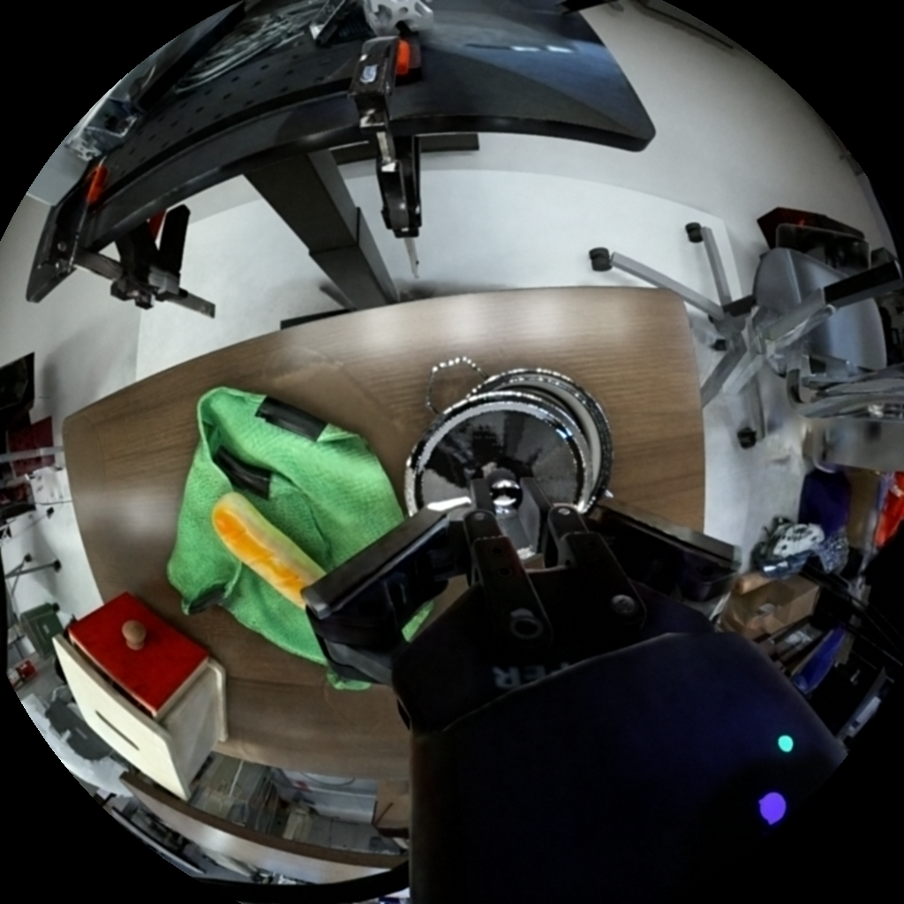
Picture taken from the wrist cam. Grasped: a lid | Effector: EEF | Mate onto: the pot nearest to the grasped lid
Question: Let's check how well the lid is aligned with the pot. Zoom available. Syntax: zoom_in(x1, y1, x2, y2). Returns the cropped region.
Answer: zoom_in(210, 220, 670, 680)
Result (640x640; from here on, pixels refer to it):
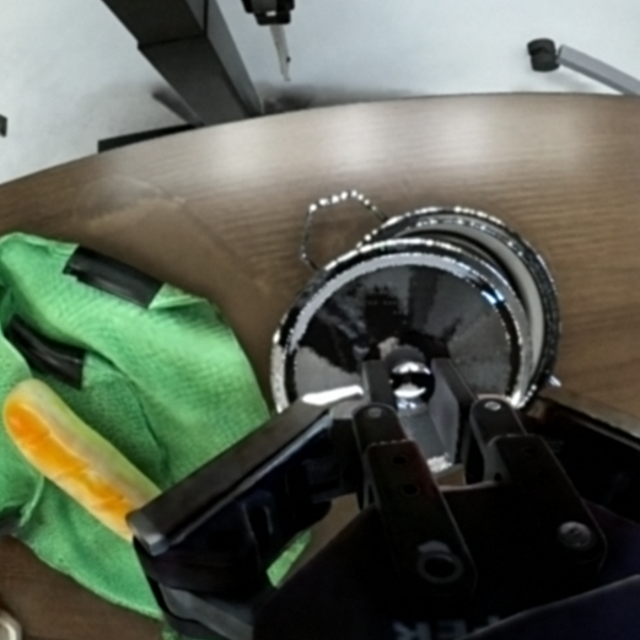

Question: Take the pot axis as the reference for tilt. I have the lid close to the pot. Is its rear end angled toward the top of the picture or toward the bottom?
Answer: Bottom

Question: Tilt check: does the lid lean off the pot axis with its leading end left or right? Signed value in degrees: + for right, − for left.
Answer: 0

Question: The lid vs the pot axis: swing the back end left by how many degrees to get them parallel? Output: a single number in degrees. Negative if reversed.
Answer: 0

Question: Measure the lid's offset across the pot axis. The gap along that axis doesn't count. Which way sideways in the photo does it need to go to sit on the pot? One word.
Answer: right

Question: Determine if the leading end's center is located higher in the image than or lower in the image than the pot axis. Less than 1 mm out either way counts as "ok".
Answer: lower

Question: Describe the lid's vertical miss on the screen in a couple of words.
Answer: Too far down

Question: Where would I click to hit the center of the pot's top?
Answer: (449, 334)

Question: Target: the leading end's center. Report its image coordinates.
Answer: (405, 373)

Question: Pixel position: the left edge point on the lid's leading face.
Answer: (270, 374)

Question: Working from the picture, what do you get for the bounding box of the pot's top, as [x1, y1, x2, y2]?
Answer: [322, 207, 561, 453]

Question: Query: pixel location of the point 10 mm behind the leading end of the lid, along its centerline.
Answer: (410, 384)

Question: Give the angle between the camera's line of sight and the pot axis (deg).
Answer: 16 deg

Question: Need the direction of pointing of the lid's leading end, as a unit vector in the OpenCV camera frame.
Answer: [-0.02, -0.30, 0.95]

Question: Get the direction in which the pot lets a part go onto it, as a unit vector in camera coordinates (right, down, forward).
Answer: [-0.02, -0.10, 0.99]

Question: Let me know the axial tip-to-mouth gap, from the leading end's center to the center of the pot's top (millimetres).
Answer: 12.6 mm

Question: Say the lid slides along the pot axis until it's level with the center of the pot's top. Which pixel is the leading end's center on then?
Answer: (400, 366)
